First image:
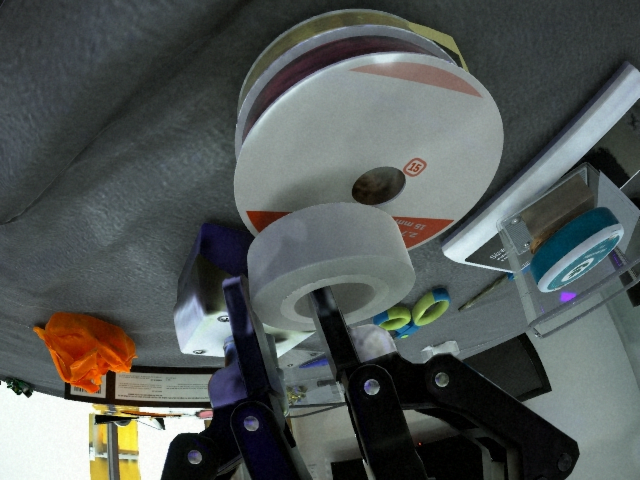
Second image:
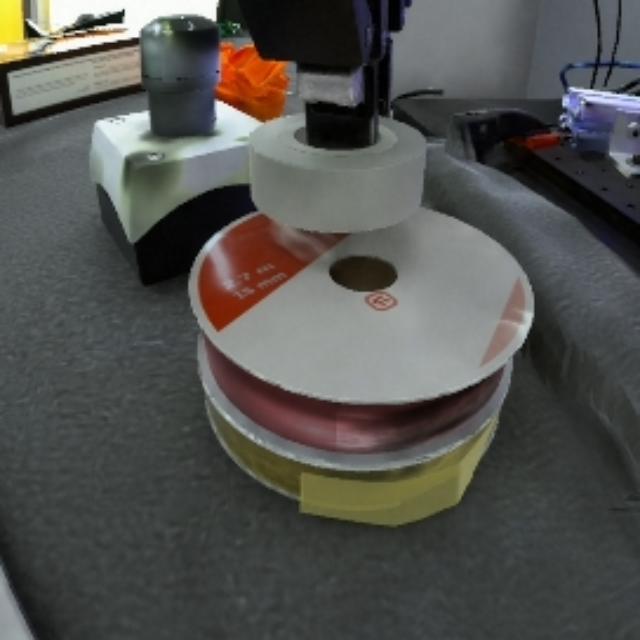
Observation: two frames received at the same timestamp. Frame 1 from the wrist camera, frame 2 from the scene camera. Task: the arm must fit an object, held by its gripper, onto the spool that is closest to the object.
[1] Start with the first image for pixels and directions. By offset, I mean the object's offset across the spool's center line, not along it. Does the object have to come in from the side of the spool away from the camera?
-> Yes
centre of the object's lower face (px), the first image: (324, 253)
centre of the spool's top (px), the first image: (379, 188)
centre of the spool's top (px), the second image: (363, 270)
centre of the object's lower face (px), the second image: (336, 191)
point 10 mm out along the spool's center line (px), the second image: (365, 241)
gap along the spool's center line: 12.7 mm
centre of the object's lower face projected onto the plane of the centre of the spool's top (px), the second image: (335, 226)
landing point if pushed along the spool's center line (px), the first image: (318, 225)

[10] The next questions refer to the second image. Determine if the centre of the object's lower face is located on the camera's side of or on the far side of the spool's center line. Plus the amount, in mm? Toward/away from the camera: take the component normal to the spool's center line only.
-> far side, 25.1 mm

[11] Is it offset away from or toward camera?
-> Away
